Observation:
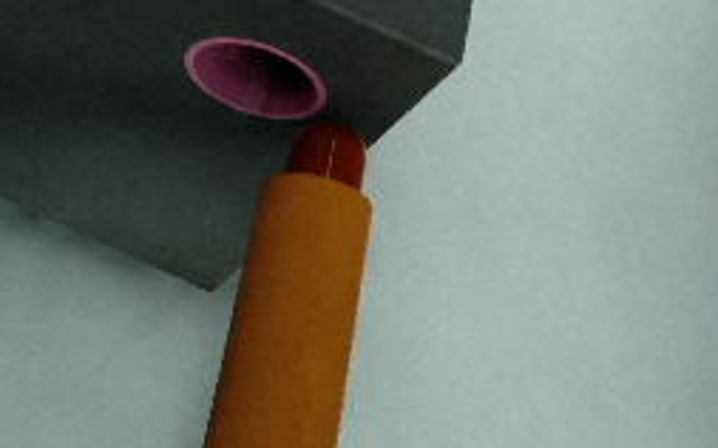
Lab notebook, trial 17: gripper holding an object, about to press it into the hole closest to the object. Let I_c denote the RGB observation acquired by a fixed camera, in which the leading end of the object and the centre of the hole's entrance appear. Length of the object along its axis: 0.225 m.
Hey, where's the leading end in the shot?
[332, 132]

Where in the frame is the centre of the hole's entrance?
[254, 79]

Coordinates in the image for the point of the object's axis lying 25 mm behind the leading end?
[283, 377]

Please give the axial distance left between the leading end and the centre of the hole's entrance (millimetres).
1 mm

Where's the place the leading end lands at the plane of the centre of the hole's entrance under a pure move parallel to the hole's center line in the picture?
[334, 124]

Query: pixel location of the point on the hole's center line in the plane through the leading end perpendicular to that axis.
[251, 88]

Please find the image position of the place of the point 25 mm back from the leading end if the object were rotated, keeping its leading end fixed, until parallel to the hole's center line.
[273, 374]

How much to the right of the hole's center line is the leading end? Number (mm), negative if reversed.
8

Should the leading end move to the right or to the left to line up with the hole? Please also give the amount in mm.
Left, 8 mm

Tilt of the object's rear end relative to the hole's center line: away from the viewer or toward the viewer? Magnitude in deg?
0°

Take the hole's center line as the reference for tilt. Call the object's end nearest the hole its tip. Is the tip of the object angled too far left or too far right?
Too far left

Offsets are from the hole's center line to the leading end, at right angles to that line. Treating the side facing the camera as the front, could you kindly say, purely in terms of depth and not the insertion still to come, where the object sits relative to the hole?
Behind it

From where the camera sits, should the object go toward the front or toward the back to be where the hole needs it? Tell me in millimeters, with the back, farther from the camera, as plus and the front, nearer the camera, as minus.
-4 mm
